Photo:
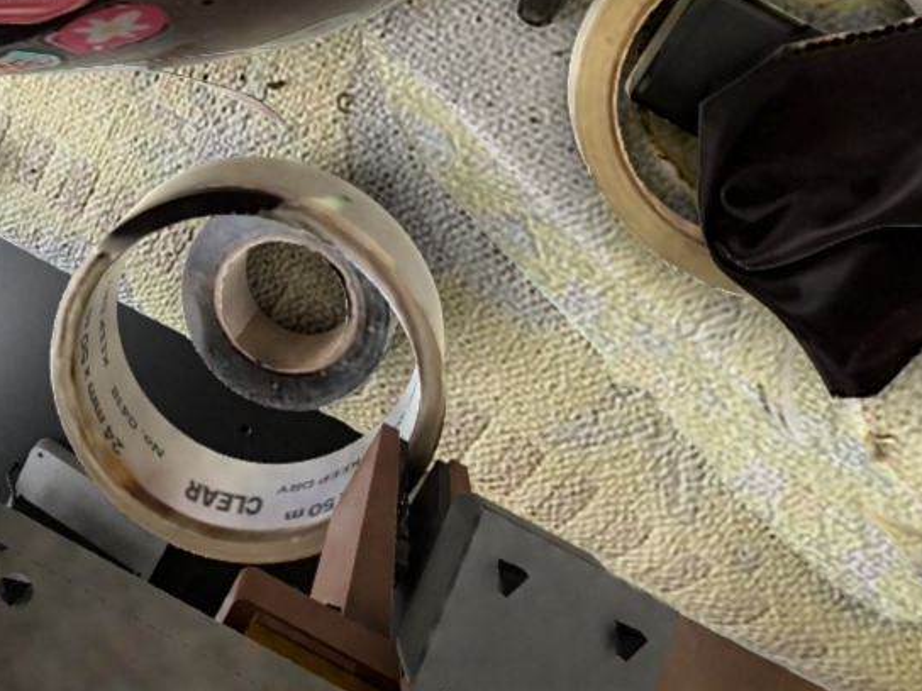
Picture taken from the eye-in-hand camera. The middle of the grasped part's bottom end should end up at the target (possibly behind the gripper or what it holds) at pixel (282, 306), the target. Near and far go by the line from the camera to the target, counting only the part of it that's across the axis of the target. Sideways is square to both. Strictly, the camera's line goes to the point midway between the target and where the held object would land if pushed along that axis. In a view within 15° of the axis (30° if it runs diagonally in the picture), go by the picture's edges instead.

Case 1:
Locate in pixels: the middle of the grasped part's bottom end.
x=265, y=322
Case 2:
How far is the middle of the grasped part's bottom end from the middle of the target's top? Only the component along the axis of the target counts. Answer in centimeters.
3.1 cm
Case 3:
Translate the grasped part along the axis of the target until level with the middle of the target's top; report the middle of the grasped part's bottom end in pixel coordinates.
x=296, y=271
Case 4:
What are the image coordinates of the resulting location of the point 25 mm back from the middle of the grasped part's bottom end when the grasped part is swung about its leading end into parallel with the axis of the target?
x=233, y=375
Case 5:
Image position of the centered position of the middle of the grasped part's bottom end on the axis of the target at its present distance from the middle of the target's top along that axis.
x=250, y=361
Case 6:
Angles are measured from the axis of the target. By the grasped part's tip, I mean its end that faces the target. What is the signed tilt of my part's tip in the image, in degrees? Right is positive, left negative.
-5°
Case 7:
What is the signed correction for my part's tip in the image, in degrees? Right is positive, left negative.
5°
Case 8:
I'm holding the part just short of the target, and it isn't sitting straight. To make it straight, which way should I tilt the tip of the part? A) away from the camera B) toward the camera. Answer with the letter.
B
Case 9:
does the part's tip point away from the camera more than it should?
yes
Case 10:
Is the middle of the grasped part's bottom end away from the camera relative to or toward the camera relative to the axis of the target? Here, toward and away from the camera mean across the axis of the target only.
toward
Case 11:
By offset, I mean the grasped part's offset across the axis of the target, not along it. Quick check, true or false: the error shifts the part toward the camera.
True
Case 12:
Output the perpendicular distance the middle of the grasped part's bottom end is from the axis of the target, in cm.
1.3 cm
